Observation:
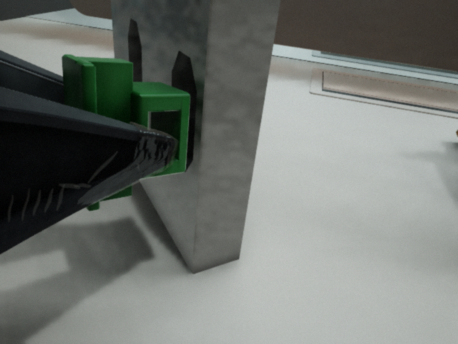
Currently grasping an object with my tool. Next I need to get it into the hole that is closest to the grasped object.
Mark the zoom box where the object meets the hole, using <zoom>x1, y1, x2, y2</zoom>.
<zoom>70, 0, 330, 260</zoom>
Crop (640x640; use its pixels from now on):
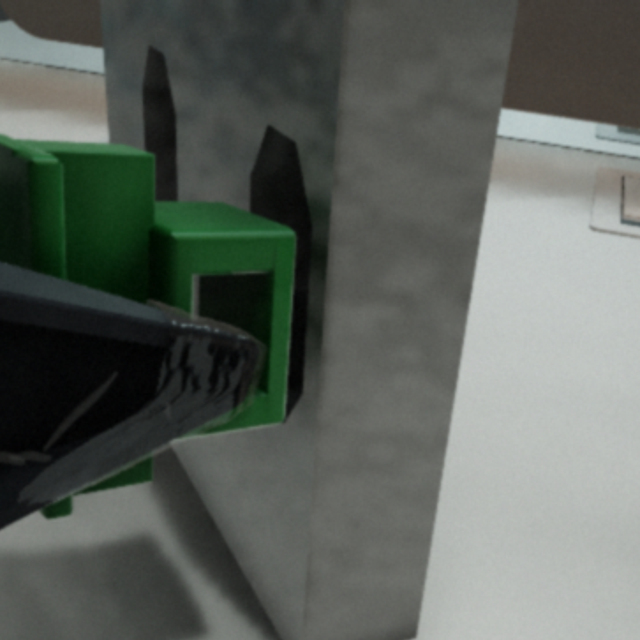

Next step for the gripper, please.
Swing the object's back end 2.5° toward the bottom of the picture and 8.3° to the far side, pivoting on its leading end. Move the object 3.8 mm toward the top of the picture and 7.1 mm to the far side. Then slide it straight in.

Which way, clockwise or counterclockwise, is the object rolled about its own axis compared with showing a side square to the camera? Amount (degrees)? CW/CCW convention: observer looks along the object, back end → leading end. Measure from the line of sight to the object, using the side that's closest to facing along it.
clockwise, 16.9°

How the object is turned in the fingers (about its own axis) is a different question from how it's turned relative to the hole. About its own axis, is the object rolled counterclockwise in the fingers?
yes
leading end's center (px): [256, 311]
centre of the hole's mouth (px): [276, 283]
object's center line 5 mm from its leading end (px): [225, 313]
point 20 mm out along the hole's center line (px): [147, 296]
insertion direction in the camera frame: [0.87, -0.17, 0.45]
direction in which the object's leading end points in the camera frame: [0.80, -0.14, 0.58]
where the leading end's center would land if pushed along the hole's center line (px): [296, 306]
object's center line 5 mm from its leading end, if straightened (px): [223, 315]
